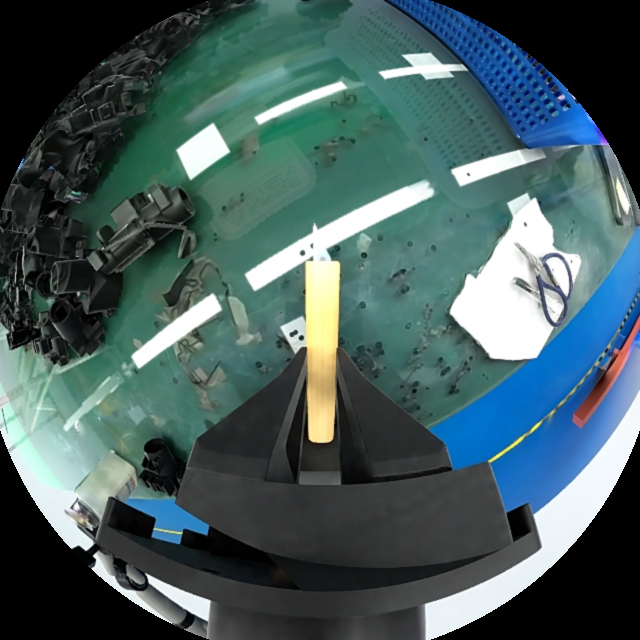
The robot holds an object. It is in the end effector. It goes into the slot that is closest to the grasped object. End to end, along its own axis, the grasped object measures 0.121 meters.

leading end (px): (320, 439)
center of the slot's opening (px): (321, 438)
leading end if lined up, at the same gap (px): (321, 436)
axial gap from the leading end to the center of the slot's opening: 3 mm
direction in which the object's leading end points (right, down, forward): [-0.01, 0.96, 0.26]
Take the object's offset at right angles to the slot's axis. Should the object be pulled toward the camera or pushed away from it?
pushed
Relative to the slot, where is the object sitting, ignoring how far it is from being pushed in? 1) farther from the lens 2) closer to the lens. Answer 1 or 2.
2
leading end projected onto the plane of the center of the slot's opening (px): (321, 441)
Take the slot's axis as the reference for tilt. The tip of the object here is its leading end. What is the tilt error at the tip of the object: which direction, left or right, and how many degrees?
Left, 2°
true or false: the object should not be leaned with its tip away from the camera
false
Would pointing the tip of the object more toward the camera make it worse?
Yes
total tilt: 16°
